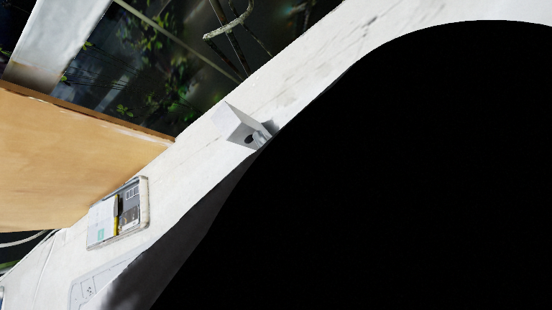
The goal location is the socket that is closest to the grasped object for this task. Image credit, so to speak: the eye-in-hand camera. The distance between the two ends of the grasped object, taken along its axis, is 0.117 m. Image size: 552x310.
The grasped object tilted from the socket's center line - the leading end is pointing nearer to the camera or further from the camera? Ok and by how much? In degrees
Can't tell exactly from this view: probably between 4° further and 32° further. I'd look again from closer, or from another side.
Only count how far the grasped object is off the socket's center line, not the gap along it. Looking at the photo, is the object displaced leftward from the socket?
No
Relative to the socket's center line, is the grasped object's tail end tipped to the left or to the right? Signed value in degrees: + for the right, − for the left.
-6
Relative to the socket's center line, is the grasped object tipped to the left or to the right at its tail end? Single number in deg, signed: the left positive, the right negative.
6
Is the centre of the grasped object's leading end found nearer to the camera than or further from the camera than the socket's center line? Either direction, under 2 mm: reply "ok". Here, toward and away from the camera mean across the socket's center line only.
nearer
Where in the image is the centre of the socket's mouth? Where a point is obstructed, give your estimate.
(249, 139)
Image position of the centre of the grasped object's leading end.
(256, 133)
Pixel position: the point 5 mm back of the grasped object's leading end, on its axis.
(259, 137)
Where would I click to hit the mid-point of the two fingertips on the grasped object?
(289, 186)
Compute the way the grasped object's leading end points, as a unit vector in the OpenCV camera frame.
[-0.46, -0.71, 0.54]
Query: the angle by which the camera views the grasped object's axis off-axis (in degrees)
47
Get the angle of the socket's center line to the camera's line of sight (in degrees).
55
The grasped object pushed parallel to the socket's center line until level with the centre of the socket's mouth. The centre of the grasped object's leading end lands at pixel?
(253, 129)
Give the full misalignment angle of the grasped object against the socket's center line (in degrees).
10
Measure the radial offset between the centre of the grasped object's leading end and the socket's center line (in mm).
11
